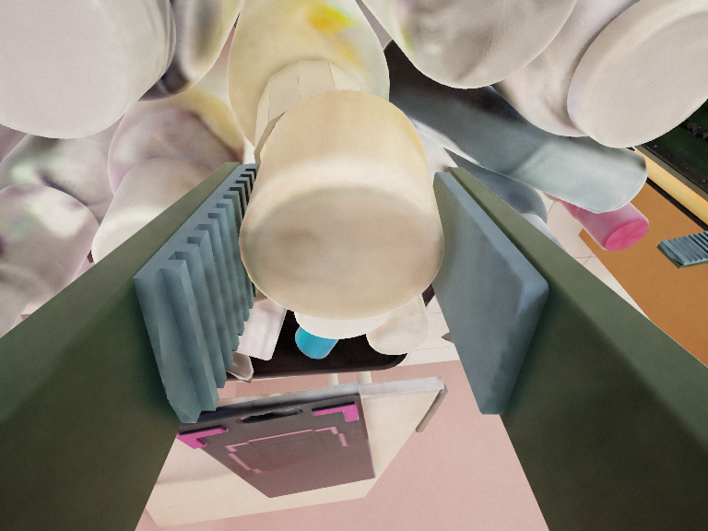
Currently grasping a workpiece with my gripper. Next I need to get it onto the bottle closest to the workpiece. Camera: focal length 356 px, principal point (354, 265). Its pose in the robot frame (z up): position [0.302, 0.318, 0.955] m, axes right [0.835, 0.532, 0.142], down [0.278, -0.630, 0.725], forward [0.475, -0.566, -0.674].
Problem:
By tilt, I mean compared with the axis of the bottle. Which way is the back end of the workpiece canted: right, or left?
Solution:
It's canted left.
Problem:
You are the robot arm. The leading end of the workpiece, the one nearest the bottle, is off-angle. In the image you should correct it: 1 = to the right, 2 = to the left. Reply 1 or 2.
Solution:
2
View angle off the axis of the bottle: 31.6°
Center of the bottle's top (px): (320, 166)
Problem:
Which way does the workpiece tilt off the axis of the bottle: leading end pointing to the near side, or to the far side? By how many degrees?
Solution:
Far side, 1.5°
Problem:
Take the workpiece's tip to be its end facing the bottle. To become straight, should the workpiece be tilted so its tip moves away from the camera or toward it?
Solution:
It should be tilted so its tip moves toward the camera.
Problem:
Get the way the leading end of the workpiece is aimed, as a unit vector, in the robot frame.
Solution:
[0.11, 0.06, -0.99]
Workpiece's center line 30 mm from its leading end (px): (345, 256)
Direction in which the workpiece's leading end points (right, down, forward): [-0.01, -0.72, 0.69]
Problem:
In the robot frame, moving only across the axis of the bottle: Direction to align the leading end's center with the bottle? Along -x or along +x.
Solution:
-x
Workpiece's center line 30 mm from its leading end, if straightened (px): (365, 256)
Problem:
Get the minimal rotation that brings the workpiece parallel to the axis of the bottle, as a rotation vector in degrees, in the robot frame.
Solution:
[-3, 7, 0]
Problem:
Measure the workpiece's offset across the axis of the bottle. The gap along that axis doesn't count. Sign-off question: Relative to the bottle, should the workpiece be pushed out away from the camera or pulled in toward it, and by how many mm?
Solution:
Out away from the camera, 1 mm
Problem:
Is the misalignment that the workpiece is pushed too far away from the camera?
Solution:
No
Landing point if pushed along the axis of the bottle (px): (343, 160)
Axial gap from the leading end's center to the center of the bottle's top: 5 mm
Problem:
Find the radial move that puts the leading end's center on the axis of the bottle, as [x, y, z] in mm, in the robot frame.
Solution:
[-4.2, -4.3, 0.0]
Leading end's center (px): (345, 171)
